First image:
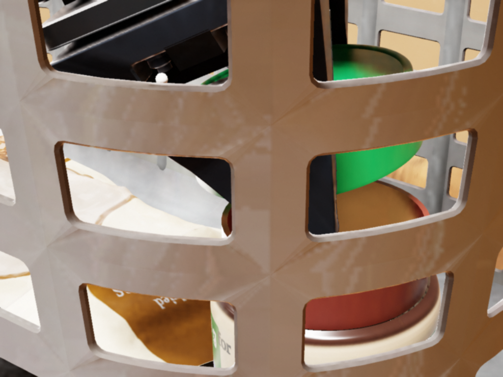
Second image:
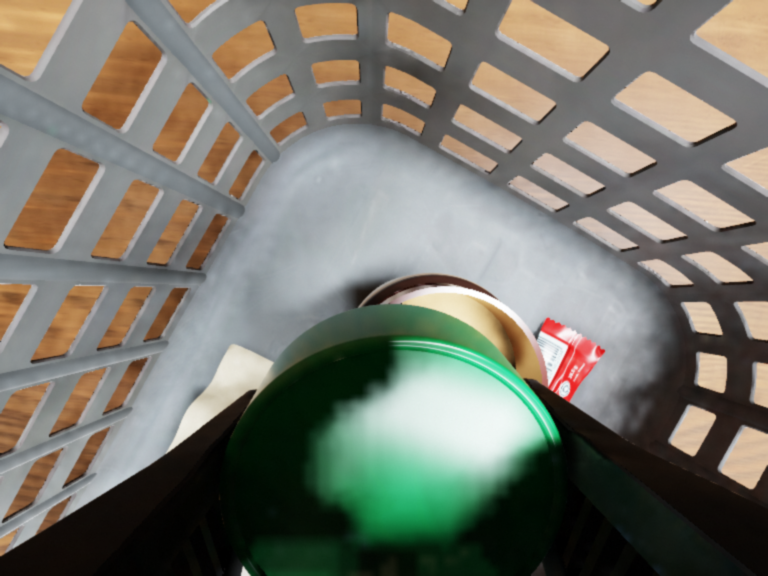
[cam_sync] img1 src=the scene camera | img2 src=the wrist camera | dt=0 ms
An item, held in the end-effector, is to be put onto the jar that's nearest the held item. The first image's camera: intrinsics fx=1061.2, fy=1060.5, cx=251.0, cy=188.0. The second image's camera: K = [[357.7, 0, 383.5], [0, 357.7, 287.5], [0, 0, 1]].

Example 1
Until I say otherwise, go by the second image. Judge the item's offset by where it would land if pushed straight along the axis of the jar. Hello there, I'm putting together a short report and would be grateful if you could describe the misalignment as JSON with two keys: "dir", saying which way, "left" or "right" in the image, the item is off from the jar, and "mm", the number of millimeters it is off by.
{"dir": "left", "mm": 17.1}
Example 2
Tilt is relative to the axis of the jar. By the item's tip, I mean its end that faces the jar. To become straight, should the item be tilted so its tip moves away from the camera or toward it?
It should be tilted so its tip moves away from the camera.
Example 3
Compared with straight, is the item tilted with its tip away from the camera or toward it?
It's tilted with its tip toward the camera.
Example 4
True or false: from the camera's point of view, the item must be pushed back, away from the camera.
False
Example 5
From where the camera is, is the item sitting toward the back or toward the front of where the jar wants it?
back
